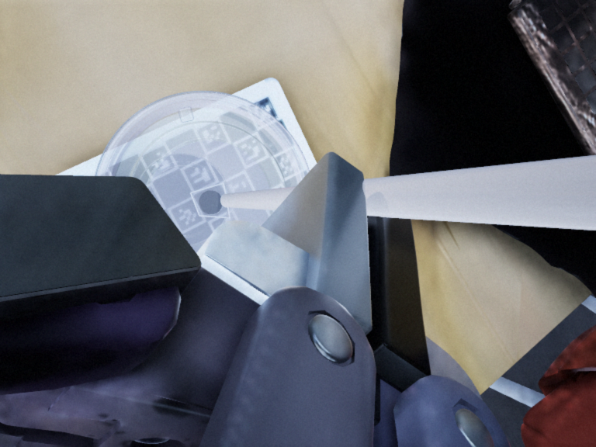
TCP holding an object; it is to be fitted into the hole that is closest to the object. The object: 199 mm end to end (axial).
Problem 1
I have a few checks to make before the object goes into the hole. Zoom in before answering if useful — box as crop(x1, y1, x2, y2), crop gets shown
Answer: crop(180, 140, 280, 240)
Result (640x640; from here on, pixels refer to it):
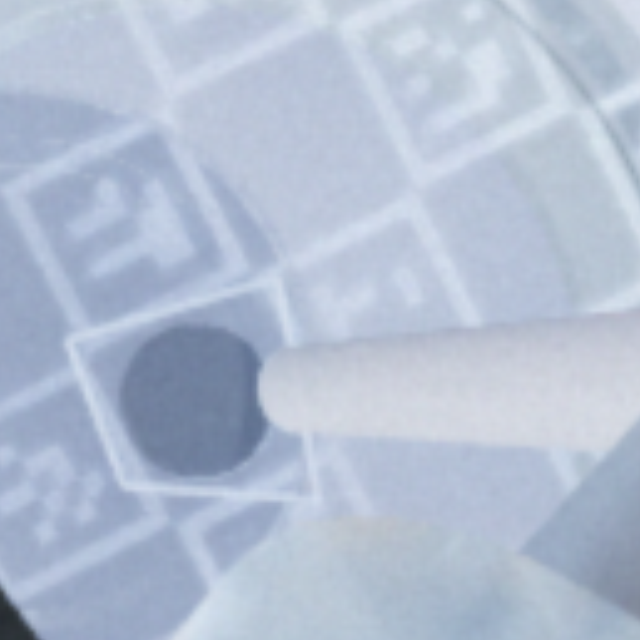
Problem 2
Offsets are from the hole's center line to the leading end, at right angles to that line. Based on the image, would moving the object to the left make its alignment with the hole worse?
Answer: No
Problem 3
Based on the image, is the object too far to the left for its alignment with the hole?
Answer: No
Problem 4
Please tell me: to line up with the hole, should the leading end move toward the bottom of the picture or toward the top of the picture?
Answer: Down
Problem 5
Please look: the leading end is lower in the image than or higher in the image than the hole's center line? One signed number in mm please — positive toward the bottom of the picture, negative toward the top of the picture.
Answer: -0.6
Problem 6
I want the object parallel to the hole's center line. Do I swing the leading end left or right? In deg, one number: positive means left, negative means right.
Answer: 0
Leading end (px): [303, 388]
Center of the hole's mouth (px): [219, 396]
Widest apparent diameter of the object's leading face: 92 px
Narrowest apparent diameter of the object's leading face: 91 px
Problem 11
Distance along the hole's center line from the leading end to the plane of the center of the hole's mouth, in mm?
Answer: Hard to tell when looking along the axis: probably 0 to 25 mm. A side view would settle it.
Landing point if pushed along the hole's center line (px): [257, 387]
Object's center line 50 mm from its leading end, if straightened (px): [459, 391]
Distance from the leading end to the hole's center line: 2.8 mm
